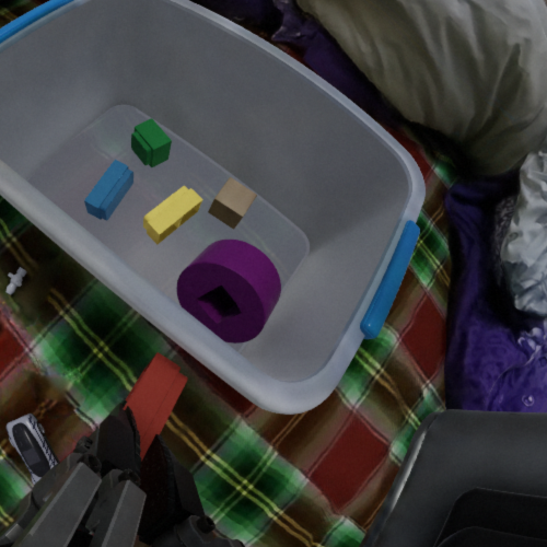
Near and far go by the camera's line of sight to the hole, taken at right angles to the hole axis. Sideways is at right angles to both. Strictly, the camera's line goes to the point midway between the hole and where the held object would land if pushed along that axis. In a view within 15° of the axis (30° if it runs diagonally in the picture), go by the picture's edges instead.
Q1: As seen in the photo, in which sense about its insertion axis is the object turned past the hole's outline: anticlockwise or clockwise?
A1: anticlockwise
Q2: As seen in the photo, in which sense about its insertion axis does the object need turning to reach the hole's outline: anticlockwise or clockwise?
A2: clockwise
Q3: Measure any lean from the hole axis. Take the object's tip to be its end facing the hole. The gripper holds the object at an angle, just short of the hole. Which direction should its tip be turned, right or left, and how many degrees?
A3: Right, 8 degrees
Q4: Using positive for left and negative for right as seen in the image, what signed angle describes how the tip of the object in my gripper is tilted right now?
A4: 8°
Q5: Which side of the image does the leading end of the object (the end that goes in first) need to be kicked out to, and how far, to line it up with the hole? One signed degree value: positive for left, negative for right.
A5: -8°
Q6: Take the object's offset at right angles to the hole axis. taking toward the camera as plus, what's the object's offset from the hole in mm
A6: +4 mm
